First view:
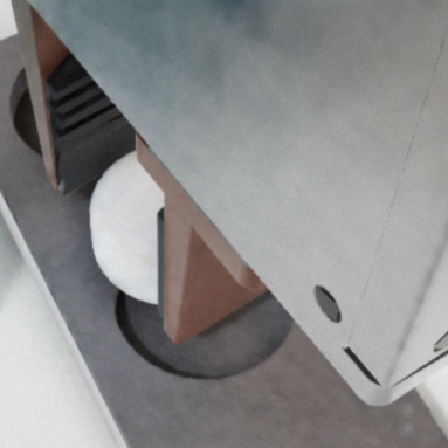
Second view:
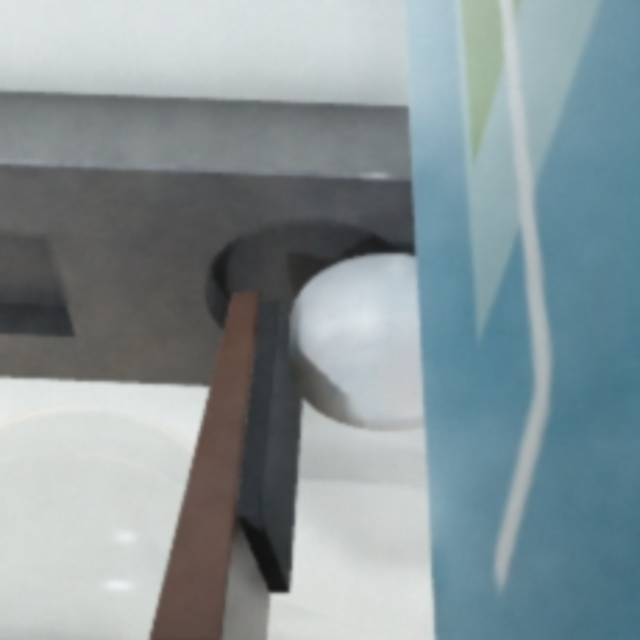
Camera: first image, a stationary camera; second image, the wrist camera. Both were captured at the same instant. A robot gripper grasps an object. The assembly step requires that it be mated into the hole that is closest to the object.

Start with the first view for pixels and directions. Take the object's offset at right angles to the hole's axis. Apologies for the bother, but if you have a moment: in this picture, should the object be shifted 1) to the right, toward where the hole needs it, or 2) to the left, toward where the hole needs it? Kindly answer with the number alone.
1
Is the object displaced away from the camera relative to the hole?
Yes
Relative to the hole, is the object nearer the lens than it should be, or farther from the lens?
Farther
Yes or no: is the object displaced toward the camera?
No
